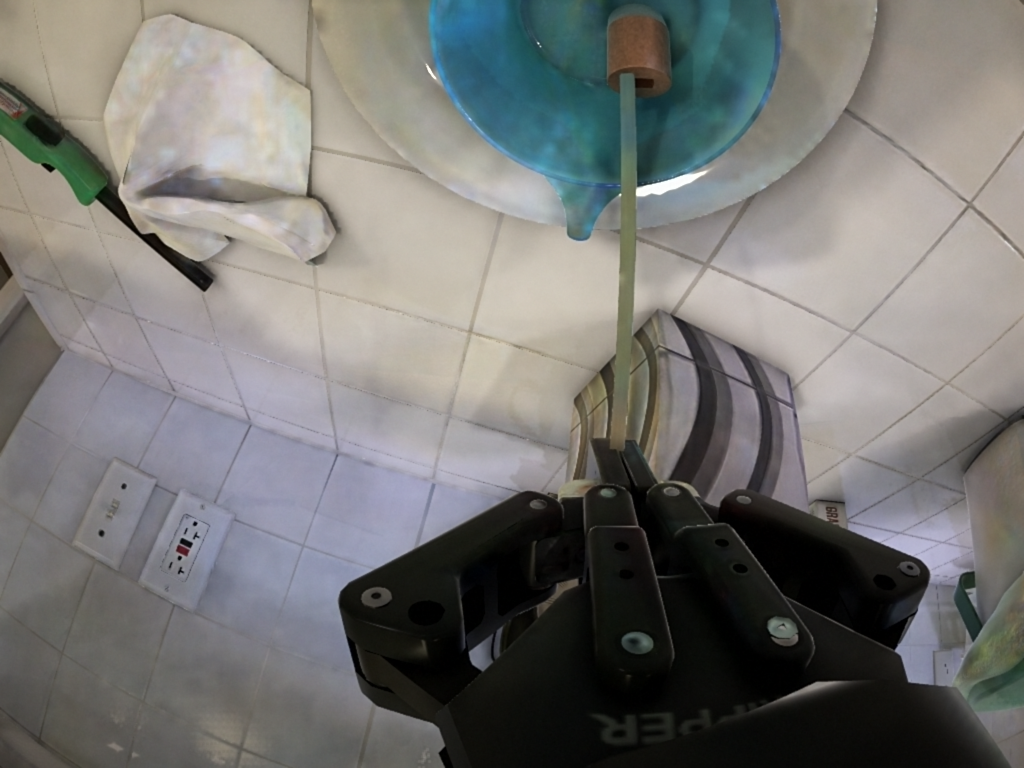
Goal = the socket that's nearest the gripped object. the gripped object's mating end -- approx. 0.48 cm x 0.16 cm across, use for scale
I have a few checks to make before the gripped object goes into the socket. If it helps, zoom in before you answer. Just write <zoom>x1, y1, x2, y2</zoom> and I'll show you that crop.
<zoom>550, 40, 670, 160</zoom>
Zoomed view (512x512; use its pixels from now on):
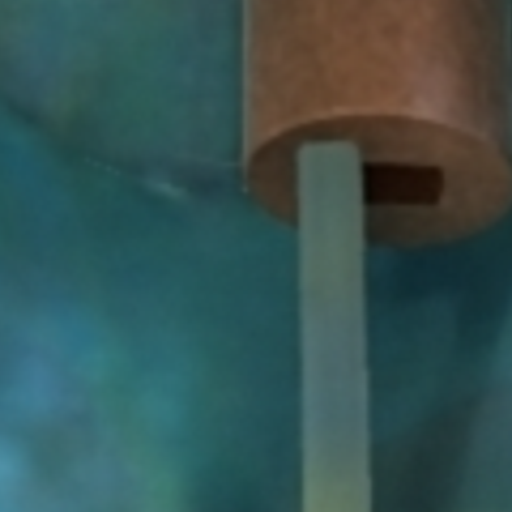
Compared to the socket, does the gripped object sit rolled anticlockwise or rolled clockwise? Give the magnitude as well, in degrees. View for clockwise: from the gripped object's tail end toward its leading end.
Unclear from this view: somewhere between 4 deg anticlockwise and 34 deg anticlockwise. I'd look again from closer, or from another side.
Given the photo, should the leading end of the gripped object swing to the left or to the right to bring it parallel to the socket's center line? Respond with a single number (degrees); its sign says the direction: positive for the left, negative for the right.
-1
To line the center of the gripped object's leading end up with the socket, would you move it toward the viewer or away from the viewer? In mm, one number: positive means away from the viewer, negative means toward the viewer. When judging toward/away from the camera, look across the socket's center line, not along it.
+6.6
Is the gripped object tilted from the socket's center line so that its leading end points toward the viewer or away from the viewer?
Toward
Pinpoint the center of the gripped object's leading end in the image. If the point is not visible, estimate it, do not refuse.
(328, 145)
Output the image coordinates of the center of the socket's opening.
(381, 183)
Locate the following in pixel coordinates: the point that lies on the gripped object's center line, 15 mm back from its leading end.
(332, 326)
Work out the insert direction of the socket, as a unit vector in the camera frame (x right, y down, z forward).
[0.07, -0.99, -0.08]
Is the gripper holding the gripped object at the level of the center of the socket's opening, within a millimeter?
Yes
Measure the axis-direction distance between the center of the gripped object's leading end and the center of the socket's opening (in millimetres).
0.7 mm
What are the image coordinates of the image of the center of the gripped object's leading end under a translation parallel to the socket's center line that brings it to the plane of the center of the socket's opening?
(328, 138)
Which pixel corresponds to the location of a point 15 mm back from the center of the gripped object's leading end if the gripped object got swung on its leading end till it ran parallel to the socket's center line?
(329, 316)
